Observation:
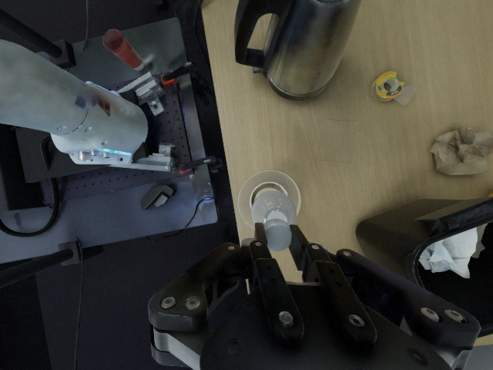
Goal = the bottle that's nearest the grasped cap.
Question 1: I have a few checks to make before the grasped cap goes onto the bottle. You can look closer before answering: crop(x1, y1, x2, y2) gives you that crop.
crop(210, 180, 310, 280)
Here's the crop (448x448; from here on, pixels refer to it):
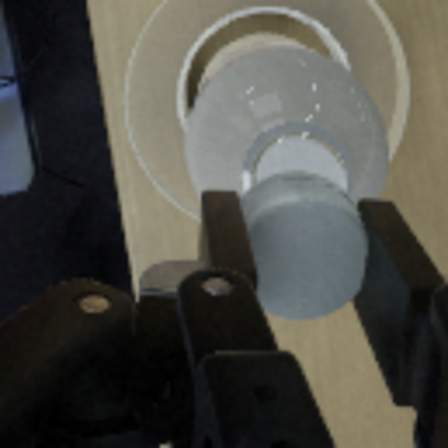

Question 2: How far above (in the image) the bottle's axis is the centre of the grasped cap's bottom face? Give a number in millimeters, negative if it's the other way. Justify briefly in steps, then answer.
Leading end at (294, 233), bottle at (301, 186)
Gap along the axis ≈ 34.2 mm
Pushed straight on, it lands at (282, 194)
Its miss has a component of 8.0 px toward the bottom of the picture
Scale that way ≈ 3.96 px/mm
Offset = 8.0 / 3.96 = 2.0 mm
So: -2.0

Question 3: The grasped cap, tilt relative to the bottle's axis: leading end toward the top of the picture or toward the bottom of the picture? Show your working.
Leading end at (294, 233)
10 mm back along its center line: (301, 257)
If it were straight, that would be at (298, 247)
The difference has a component of 10.2 px toward the bottom of the picture
At about 5.05 px/mm, that's 10.2 / 5.05 = 2.0 mm
Its tail end leans asin(2.0 / 10) = 12° that way, so its leading end points toward the top of the picture
So: up
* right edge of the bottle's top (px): (346, 187)
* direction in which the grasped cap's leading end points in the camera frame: [0.01, -0.22, 0.97]
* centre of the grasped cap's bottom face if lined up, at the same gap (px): (317, 224)
